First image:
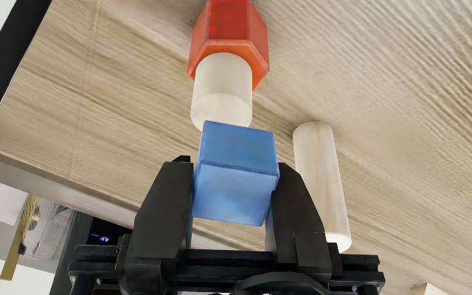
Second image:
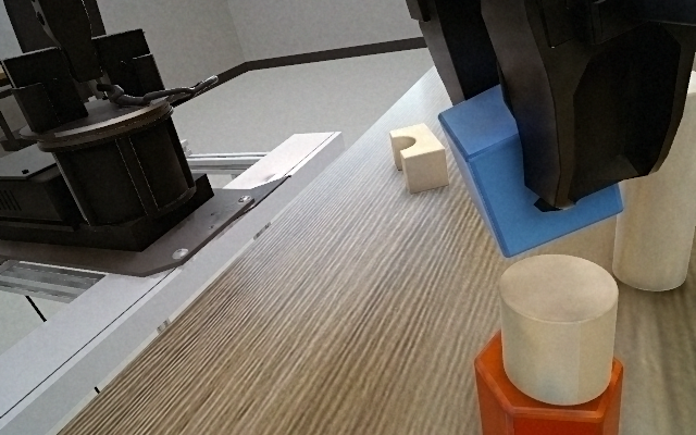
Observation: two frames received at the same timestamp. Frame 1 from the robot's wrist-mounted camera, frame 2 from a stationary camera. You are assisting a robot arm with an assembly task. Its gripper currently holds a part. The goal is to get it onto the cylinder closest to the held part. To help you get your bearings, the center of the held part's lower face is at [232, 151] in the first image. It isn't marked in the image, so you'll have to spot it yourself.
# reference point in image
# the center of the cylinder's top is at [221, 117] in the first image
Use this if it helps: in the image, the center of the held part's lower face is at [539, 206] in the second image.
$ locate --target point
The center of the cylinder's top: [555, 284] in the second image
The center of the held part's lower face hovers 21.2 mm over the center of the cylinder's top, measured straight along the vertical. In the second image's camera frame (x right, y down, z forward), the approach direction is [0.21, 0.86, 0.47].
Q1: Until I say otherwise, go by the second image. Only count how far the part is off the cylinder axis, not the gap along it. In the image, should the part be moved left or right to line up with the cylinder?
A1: Right
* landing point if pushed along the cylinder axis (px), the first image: [233, 116]
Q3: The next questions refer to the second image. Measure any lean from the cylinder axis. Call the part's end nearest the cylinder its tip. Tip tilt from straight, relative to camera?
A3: 8° away from the camera.
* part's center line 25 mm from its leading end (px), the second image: [511, 121]
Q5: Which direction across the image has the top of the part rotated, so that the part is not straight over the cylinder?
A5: Left
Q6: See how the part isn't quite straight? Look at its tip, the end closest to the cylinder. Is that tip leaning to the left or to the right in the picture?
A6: Right
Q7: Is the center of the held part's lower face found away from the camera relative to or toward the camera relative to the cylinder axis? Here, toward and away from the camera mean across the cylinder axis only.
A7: away
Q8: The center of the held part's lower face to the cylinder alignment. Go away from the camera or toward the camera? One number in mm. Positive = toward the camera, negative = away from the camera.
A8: 4.5
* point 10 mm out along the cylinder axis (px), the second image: [555, 252]
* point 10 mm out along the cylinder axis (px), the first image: [220, 133]
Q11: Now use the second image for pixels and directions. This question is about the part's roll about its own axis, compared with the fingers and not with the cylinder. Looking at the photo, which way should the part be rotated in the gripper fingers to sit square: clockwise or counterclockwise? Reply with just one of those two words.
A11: counterclockwise
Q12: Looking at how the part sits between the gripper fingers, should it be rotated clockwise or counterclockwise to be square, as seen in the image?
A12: Counterclockwise
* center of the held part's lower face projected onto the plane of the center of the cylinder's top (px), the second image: [541, 273]
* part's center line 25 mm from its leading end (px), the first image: [232, 190]
